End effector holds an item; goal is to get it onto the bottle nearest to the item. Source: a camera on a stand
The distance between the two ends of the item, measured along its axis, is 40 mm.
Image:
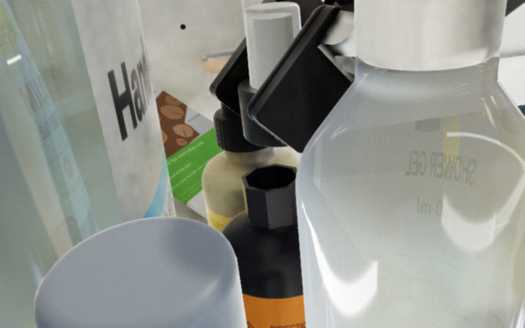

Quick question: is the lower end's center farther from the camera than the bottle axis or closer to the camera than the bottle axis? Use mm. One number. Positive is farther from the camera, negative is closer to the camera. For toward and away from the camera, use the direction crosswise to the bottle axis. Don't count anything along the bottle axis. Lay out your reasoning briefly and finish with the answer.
Lower end at (282, 131), bottle at (271, 177)
Gap along the axis ≈ 14.2 mm
Pushed straight on, it lands at (285, 169)
Its miss has a component of 6.0 px farther from the camera
Scale that way ≈ 1.32 px/mm
Offset = 6.0 / 1.32 = 4.5 mm
So: 4.5
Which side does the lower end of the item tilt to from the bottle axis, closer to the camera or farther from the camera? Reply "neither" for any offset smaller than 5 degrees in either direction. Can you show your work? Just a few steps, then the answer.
Lower end at (282, 131)
30 mm back along its center line: (274, 40)
If it were straight, that would be at (274, 40)
The difference has a component of 0.2 px closer to the camera
At about 0.63 px/mm, that's 0.2 / 0.63 = 0.3 mm
Its rear end leans asin(0.3 / 30) = 1° that way, so its lower end points farther from the camera
So: neither
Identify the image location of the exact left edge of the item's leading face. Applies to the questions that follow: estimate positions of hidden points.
(243, 135)
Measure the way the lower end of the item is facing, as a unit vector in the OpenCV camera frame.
[0.10, 0.89, 0.44]
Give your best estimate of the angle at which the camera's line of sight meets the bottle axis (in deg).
63 degrees
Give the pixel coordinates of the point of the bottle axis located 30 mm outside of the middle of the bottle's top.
(262, 91)
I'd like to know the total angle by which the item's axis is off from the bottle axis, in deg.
1 degree
